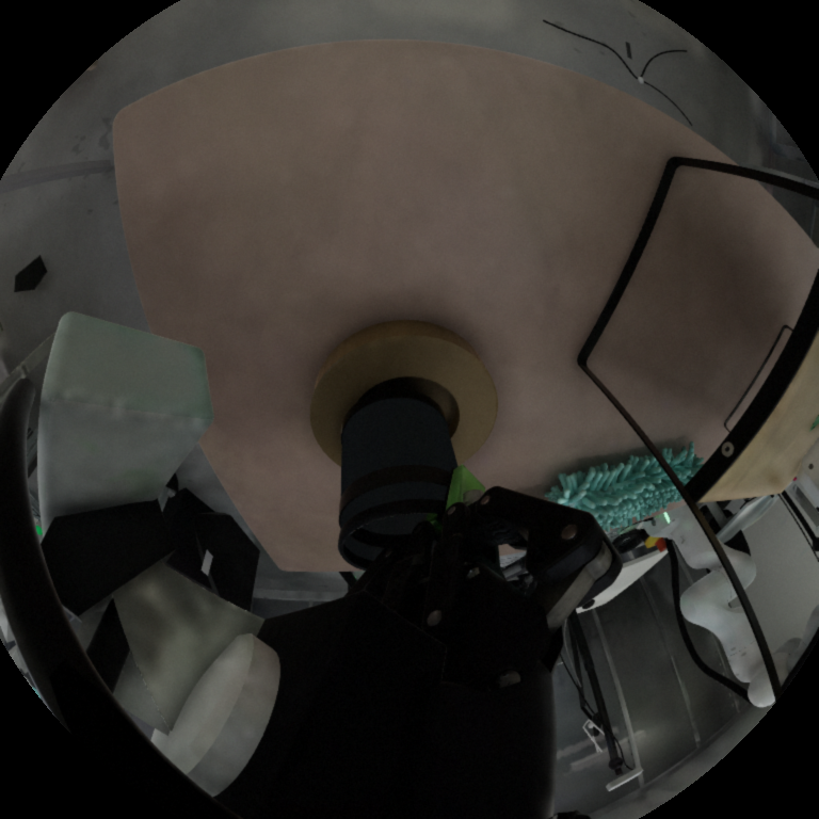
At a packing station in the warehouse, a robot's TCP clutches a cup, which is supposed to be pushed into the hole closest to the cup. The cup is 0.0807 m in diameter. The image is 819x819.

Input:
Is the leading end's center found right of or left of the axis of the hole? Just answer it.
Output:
Left
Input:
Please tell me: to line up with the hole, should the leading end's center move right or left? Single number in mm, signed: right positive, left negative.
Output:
9
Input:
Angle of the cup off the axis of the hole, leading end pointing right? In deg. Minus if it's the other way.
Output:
-1
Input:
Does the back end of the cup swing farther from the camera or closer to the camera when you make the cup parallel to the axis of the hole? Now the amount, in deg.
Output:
Closer, 1°
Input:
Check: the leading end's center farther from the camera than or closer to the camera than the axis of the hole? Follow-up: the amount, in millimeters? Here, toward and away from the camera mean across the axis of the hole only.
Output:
Farther, 3 mm
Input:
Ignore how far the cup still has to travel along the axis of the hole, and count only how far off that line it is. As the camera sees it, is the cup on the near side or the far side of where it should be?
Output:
the far side
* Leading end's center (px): (394, 431)
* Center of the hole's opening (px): (405, 423)
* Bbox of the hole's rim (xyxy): [351, 376, 459, 460]
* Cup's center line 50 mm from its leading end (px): (400, 483)
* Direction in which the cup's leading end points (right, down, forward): [-0.12, -0.63, 0.77]
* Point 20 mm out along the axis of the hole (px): (408, 441)
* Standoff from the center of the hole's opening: 4 mm
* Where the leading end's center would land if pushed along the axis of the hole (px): (394, 427)
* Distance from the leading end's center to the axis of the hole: 10 mm
